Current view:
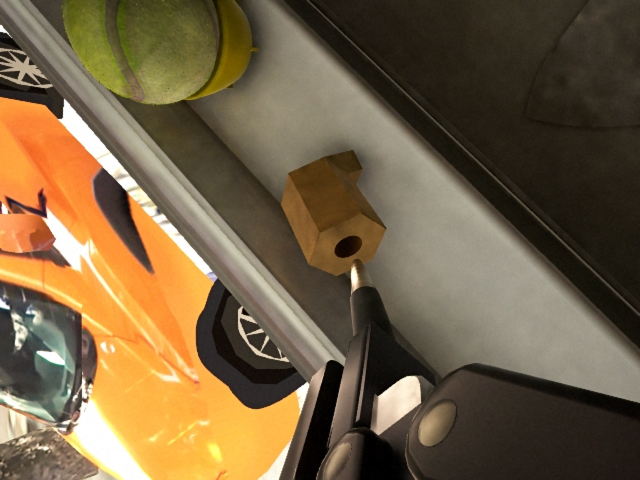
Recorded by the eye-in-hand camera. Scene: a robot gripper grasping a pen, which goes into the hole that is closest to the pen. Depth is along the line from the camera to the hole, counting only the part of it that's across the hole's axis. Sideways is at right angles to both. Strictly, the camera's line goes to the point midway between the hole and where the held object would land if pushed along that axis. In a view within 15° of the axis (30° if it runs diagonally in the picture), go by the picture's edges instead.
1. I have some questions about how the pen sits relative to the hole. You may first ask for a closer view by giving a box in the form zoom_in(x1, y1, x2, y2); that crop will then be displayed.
zoom_in(310, 200, 420, 310)
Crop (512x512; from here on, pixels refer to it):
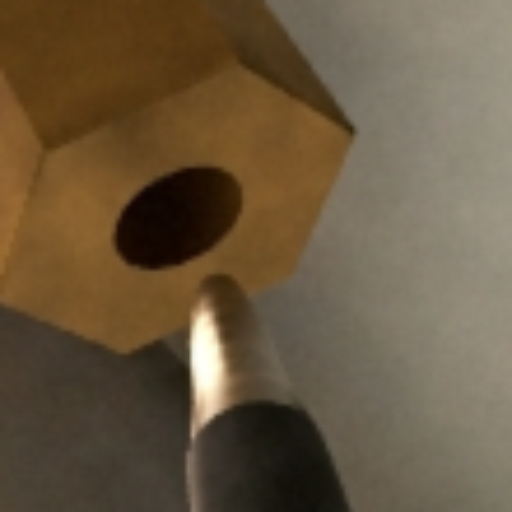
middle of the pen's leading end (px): (217, 289)
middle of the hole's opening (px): (178, 219)
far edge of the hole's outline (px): (200, 255)
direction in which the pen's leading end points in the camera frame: [-0.04, -0.46, 0.88]
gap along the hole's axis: 10.3 mm
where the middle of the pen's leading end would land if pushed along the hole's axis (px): (169, 207)
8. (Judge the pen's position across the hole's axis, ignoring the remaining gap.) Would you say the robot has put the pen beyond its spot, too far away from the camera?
No
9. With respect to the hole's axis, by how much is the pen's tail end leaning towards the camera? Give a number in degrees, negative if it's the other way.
24
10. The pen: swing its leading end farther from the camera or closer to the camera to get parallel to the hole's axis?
closer
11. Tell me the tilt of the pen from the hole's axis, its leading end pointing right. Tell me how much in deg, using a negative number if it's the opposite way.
9
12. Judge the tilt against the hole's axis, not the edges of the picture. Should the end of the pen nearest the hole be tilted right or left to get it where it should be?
left
